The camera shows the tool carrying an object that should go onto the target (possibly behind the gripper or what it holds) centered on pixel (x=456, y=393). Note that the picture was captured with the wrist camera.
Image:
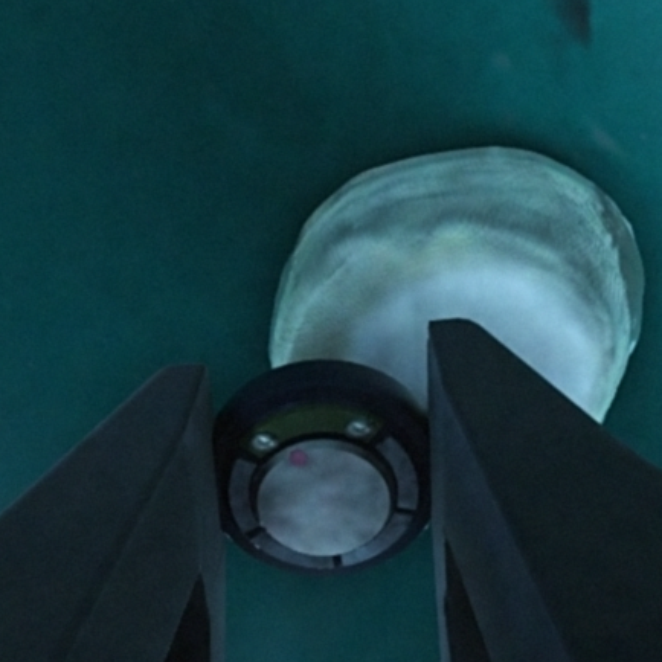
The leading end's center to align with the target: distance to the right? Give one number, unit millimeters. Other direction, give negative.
9.3

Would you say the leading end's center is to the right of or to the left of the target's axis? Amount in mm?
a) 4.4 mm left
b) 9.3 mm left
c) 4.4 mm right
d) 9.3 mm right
b

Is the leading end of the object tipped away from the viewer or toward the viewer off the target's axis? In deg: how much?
3 deg toward

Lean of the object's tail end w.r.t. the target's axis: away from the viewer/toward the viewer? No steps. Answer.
Away

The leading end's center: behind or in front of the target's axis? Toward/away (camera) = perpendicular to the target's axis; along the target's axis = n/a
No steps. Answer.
Behind

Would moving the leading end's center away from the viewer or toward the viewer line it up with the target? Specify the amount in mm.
2.7 mm toward
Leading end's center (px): (323, 459)
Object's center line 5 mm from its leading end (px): (323, 503)
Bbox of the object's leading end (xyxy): [204, 357, 442, 553]
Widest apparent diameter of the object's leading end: 239 px
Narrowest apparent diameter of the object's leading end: 196 px
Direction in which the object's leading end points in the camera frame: [0.02, -0.55, 0.83]
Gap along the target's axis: 3.2 mm
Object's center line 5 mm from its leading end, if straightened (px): (322, 499)
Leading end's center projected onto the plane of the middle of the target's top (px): (323, 435)
